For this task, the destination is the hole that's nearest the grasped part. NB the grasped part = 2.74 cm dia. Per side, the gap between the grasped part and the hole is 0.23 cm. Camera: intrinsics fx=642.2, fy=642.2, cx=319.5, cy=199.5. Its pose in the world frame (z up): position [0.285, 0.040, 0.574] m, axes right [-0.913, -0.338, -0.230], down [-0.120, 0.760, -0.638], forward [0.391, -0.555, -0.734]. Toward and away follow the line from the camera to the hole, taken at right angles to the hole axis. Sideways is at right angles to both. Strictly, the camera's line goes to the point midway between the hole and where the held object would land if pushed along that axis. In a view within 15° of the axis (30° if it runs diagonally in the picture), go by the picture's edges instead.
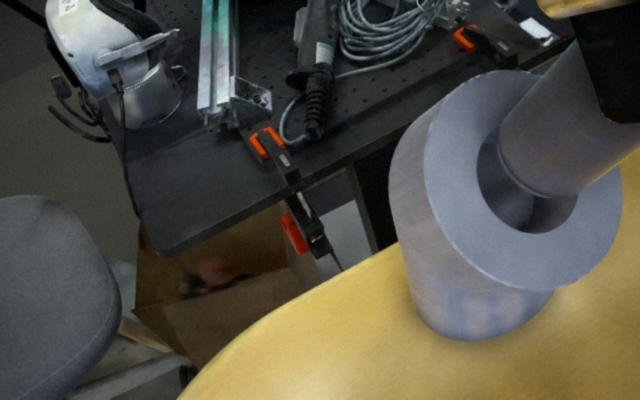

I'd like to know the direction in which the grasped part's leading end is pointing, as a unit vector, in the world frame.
[0.50, -0.09, -0.86]

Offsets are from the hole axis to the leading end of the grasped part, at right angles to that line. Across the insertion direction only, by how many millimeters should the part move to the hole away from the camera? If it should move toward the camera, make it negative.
-1.4 mm

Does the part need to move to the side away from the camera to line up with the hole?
No

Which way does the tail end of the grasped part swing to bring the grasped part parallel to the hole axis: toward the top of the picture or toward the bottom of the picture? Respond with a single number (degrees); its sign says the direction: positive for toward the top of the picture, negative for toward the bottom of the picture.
-13

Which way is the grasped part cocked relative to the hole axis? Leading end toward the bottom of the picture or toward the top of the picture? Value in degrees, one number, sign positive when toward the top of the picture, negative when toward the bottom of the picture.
-13

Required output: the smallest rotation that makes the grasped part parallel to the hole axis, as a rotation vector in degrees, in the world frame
[-9, -8, -5]

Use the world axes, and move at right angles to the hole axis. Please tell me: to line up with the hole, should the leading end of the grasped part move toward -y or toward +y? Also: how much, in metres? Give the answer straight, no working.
+y, 0.0032 m

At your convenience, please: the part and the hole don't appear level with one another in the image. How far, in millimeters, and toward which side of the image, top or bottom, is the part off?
Toward the top, 3.4 mm

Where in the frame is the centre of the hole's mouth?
[528, 175]

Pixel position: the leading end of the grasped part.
[538, 157]

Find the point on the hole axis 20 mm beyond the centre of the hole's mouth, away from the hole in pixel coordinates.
[576, 156]

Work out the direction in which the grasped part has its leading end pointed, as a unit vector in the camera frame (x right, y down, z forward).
[-0.22, 0.42, 0.88]

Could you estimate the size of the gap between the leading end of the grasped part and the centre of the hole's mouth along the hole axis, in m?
0.0050 m

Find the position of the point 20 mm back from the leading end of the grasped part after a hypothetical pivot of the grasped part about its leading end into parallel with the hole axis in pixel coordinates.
[588, 135]

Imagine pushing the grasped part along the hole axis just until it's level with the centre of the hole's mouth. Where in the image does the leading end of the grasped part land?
[527, 162]
